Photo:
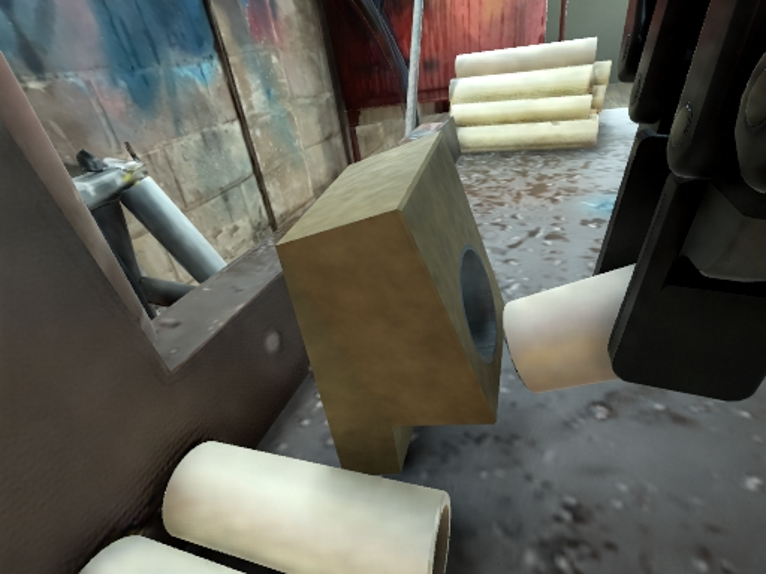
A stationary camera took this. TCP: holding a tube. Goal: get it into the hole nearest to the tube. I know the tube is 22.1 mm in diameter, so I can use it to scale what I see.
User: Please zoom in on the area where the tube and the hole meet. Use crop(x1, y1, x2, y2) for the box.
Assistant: crop(350, 160, 690, 500)
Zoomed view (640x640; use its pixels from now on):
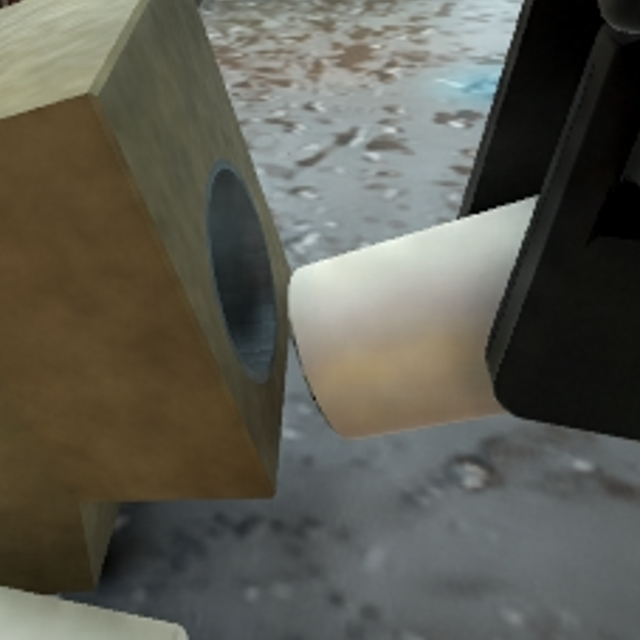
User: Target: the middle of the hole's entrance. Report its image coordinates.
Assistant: (245, 269)
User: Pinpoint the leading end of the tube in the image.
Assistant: (324, 352)
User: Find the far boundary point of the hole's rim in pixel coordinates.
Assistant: (270, 270)
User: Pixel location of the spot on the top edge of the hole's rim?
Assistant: (228, 169)
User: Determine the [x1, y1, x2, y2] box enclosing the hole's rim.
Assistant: [209, 168, 274, 373]
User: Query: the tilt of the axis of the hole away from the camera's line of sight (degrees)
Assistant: 75
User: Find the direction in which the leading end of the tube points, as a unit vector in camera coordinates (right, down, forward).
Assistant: [-0.79, 0.31, 0.53]
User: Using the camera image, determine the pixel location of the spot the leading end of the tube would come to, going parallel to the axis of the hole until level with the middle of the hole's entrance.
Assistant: (274, 357)
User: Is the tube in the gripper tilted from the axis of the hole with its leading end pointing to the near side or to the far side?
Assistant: Far side
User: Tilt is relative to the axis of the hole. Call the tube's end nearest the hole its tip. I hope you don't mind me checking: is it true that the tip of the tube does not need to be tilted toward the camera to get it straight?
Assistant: No
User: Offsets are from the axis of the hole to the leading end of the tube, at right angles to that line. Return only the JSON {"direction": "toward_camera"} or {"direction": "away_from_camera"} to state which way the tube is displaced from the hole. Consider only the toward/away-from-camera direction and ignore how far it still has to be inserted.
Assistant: {"direction": "away_from_camera"}
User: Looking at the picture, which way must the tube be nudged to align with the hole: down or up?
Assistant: Up
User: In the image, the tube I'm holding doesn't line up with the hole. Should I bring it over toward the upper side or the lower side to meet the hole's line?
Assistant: upper
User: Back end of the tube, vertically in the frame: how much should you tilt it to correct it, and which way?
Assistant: 7°, down
